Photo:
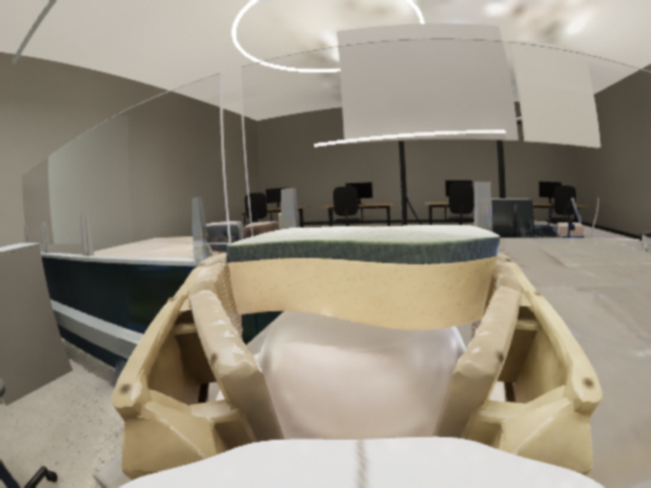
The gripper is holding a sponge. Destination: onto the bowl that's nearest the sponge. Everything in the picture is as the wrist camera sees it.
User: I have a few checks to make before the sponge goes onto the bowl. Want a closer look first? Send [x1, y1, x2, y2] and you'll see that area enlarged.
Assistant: [230, 80, 630, 480]
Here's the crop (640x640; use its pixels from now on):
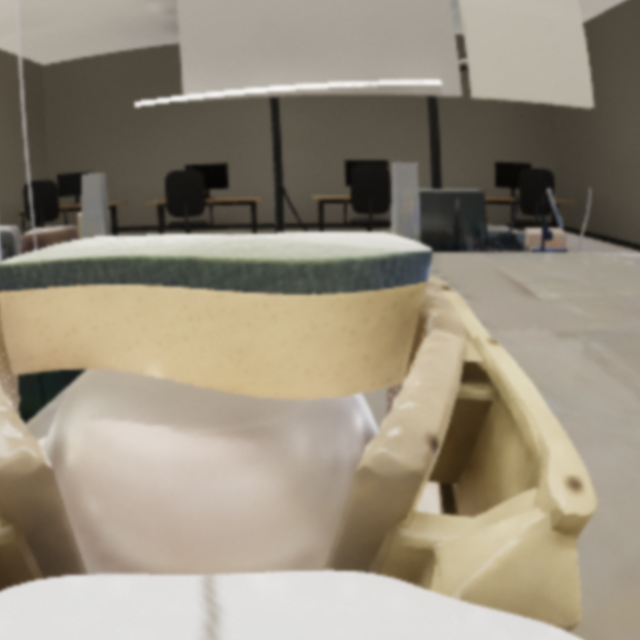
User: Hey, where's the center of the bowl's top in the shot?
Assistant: (211, 375)
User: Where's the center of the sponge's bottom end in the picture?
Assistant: (209, 346)
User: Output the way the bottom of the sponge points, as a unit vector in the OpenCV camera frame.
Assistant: [0.06, 0.99, 0.12]
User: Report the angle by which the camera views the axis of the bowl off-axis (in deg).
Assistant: 66.7 deg
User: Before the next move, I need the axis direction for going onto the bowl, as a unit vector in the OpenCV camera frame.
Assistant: [0.05, 0.99, 0.16]
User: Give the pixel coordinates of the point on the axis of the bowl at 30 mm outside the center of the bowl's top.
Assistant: (208, 270)
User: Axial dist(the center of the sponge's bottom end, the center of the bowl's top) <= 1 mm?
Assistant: no
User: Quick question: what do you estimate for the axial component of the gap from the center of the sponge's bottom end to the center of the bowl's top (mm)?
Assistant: 5.7 mm
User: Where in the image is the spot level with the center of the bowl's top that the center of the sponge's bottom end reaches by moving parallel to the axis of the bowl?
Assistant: (209, 364)
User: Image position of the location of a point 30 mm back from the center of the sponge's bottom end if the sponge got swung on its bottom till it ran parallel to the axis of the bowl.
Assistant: (206, 244)
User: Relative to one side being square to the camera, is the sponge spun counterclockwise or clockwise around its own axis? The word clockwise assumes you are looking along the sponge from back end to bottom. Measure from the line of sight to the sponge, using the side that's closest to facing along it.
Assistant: clockwise
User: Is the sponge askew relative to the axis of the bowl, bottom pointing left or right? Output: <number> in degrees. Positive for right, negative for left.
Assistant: 0.4
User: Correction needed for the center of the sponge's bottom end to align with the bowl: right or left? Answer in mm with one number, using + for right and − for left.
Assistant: 0.5
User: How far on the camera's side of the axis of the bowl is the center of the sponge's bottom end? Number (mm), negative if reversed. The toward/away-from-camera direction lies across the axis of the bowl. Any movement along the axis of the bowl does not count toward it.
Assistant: -8.6
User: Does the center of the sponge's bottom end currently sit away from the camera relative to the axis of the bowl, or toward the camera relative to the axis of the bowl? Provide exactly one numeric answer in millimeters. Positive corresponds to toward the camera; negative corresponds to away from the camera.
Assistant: -8.6
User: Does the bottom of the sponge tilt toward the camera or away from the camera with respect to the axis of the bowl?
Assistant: toward
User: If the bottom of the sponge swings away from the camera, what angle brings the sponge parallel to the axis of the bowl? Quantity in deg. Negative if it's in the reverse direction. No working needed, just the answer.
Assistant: 2.6
